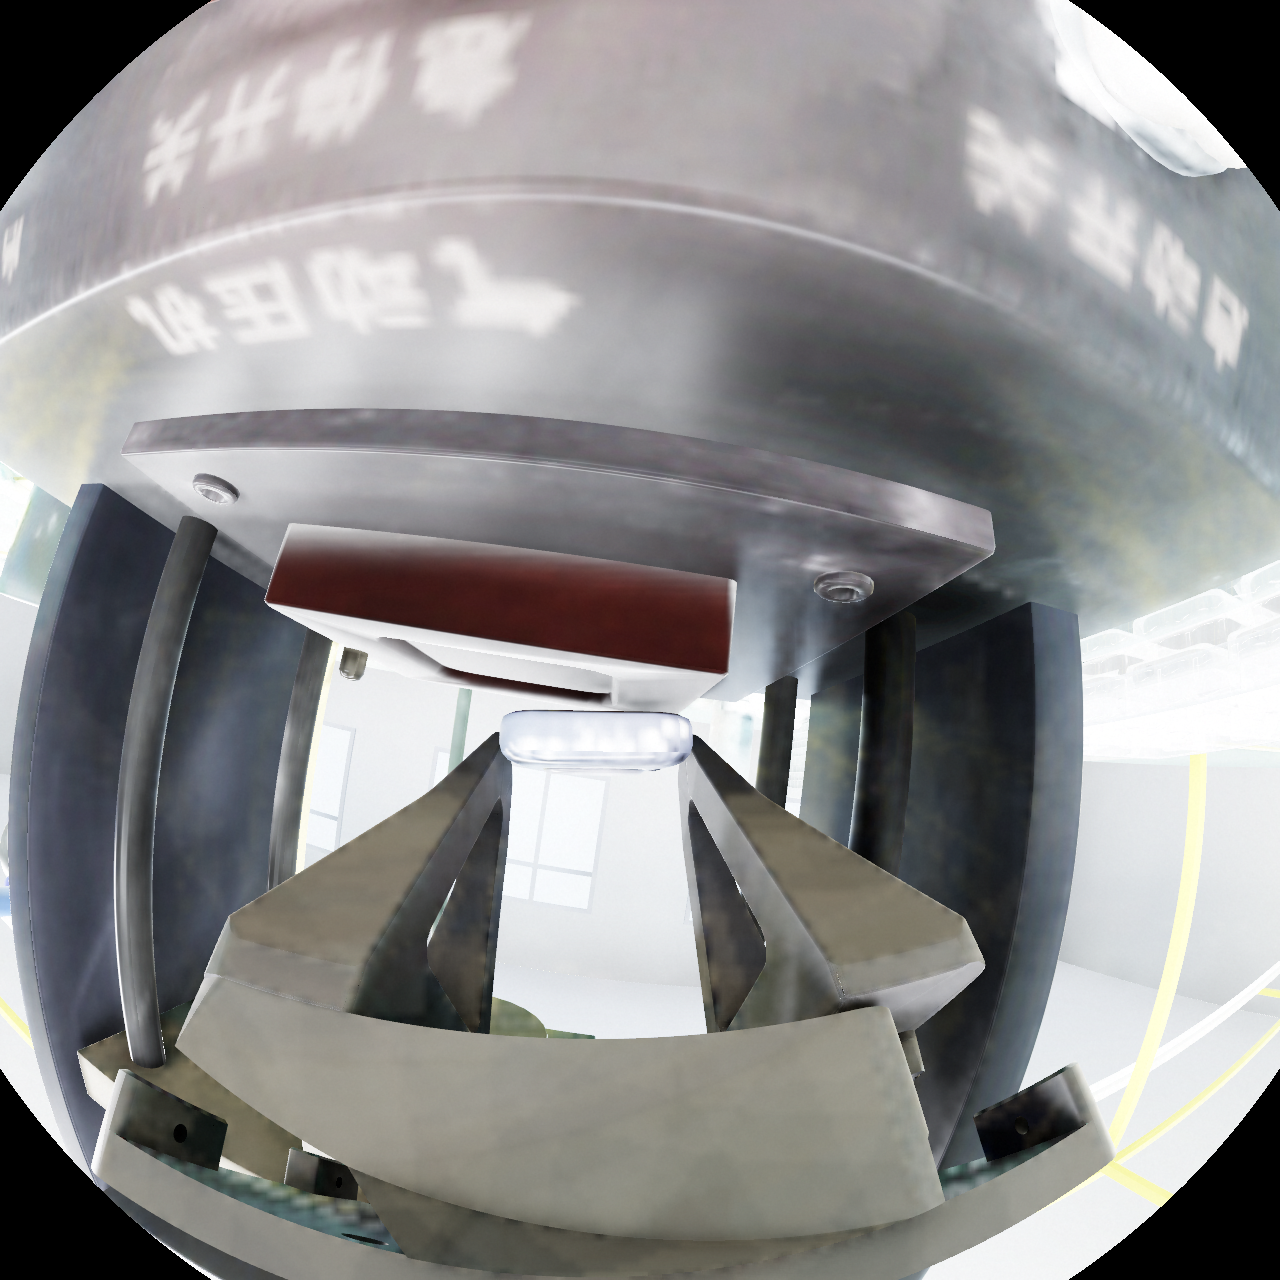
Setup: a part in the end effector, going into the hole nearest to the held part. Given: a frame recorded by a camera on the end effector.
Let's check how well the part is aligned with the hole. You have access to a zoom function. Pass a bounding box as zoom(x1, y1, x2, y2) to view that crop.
zoom(240, 410, 860, 1030)
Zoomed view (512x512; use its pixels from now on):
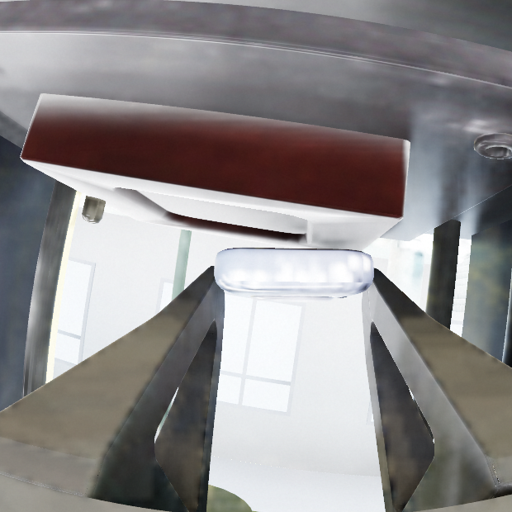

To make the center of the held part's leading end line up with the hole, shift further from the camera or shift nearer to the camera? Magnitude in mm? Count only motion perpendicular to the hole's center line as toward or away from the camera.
nearer, 4.4 mm

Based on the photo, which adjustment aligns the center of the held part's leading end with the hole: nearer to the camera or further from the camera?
nearer

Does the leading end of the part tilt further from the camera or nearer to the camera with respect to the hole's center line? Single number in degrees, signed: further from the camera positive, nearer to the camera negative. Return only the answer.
+3

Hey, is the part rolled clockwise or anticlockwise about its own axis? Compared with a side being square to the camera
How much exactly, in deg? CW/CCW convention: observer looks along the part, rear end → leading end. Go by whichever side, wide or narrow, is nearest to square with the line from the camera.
clockwise, 2°
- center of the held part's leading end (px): [292, 259]
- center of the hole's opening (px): [222, 221]
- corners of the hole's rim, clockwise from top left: [100, 183], [314, 218], [310, 246], [167, 222]
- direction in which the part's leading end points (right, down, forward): [0.00, -0.96, 0.28]
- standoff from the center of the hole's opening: 6.3 mm
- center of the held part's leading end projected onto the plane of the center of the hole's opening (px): [296, 236]
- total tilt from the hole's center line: 8°
